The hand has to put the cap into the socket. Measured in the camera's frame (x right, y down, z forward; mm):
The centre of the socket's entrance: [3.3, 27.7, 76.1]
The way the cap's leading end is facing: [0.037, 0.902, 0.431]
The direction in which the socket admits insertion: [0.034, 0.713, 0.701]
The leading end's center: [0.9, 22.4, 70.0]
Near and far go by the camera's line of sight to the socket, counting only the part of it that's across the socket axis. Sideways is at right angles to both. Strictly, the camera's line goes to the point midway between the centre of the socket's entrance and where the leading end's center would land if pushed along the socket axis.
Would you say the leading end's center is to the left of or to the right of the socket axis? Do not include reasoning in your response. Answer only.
Left
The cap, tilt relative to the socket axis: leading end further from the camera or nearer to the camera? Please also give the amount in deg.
Nearer, 19 deg
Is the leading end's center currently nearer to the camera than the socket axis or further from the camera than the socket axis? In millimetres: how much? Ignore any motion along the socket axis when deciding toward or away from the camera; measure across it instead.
Nearer, 1 mm
